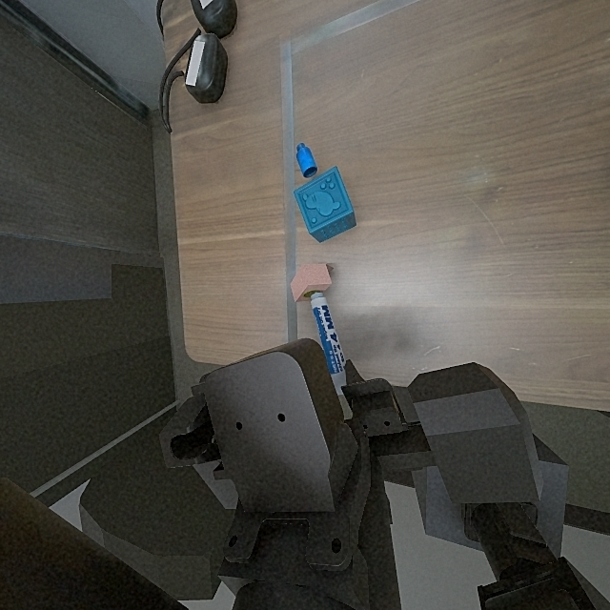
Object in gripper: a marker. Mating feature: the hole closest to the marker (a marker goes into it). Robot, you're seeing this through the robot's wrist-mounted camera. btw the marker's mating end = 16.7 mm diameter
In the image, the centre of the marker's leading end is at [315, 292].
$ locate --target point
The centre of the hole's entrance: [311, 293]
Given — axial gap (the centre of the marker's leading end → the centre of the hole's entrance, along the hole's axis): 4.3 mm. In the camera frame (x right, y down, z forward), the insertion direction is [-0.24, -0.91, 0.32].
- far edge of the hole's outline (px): [312, 296]
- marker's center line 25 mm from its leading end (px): [322, 313]
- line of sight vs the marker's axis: 69°
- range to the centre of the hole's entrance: 23.2 cm
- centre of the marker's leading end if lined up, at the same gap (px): [312, 297]
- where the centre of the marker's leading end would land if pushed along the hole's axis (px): [314, 288]
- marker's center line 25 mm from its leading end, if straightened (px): [322, 313]

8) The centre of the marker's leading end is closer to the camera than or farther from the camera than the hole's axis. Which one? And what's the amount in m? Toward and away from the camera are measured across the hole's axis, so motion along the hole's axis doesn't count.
Can't tell exactly from this view: probably between 0.0180 m closer and 0.0050 m closer. A closer look or another angle would help.
